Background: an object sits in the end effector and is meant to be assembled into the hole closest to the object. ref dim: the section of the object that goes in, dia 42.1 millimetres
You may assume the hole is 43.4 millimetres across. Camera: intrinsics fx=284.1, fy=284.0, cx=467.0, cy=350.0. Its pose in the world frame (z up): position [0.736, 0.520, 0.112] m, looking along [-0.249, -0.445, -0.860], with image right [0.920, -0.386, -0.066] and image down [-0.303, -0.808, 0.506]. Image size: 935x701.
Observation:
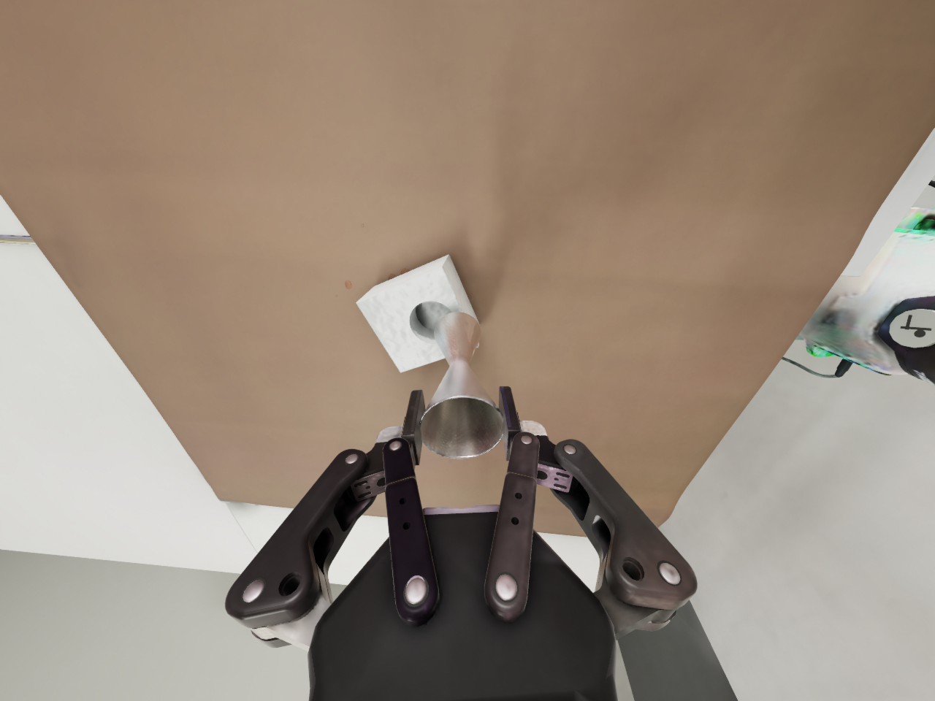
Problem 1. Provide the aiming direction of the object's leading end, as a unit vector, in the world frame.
[-0.11, 0.05, -0.99]
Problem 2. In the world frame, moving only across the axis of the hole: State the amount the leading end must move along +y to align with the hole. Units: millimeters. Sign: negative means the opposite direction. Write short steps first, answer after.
Move right ≈ -24.4 mm, along [0.76, -0.65, 0.00]
Move to the far side ≈ 2.4 mm, along [-0.65, -0.76, 0.00]
y: -24.4 × -0.65 + 2.4 × -0.76 = 14.0 mm
Answer: 14.0
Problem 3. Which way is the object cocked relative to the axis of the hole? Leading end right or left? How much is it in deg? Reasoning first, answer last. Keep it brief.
Leading end at x=457, y=333
50 mm back along its center line: x=459, y=363
If it were straight, that would be at x=451, y=363
The difference has a component of 7.5 px right
At about 1.33 px/mm, that's 7.5 / 1.33 = 5.6 mm
Its back end leans asin(5.6 / 50) = 6° that way, so its leading end points left
Answer: left, 6°
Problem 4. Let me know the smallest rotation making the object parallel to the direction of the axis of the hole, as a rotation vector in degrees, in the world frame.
[-3, -6, 0]
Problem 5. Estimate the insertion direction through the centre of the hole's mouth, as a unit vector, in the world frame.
[0.00, 0.00, -1.00]
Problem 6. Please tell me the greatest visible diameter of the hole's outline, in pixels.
47 px
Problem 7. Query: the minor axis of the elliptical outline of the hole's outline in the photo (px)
42 px
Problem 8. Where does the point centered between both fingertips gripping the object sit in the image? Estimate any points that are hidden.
x=461, y=398
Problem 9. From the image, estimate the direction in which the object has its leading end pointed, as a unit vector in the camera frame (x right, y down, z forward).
[-0.05, -0.51, 0.86]
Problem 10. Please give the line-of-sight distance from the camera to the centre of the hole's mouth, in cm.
26.6 cm
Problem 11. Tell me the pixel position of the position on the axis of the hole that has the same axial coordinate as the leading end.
x=430, y=327
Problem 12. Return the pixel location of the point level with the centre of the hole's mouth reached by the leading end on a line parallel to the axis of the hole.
x=458, y=329
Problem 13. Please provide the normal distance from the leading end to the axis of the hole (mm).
24.6 mm
